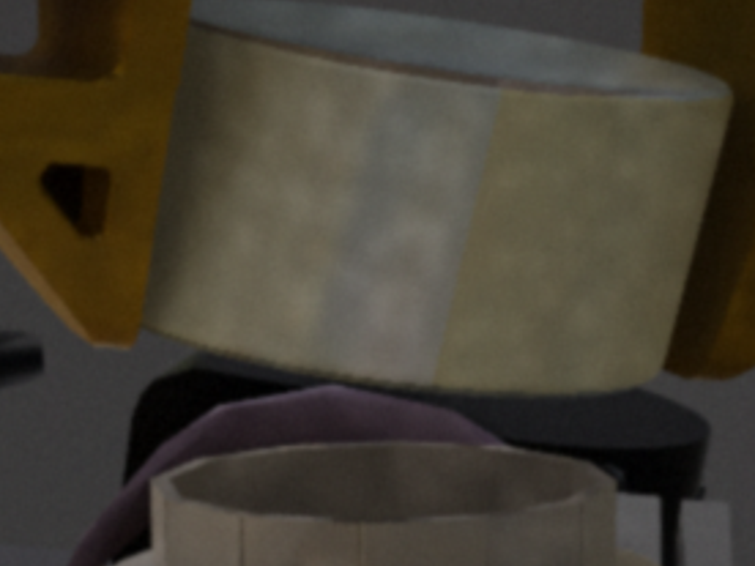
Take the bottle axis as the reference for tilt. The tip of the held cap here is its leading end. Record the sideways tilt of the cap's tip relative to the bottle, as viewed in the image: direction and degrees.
Left, 9.7°
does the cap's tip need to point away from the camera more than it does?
no
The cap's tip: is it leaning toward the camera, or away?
away
